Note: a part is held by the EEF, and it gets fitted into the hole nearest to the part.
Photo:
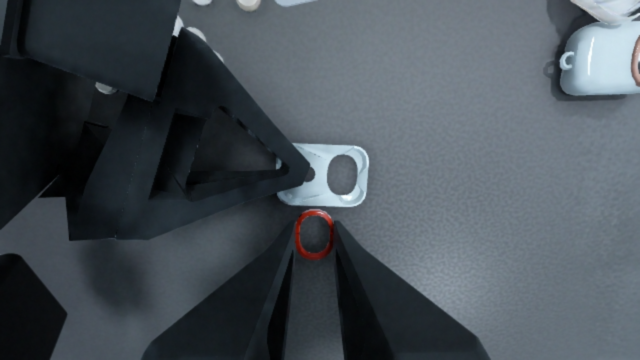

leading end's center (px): (314, 233)
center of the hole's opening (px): (322, 175)
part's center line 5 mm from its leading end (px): (314, 237)
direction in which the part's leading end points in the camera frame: [-0.04, -0.15, 0.99]
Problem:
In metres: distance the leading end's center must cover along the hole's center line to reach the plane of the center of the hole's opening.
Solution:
Hard to tell when looking along the axis: about 0.006 to 0.019 m. A side view would help.
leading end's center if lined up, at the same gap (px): (323, 178)
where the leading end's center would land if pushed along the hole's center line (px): (314, 227)
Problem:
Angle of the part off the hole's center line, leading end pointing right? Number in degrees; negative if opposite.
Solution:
0.2
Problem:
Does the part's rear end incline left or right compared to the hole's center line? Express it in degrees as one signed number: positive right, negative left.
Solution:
-0.2
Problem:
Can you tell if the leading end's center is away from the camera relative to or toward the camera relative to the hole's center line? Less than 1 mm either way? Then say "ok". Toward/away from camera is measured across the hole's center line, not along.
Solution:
away
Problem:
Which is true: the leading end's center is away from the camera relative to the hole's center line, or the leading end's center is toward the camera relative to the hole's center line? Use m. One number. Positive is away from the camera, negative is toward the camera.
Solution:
0.031
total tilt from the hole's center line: 1.2 degrees
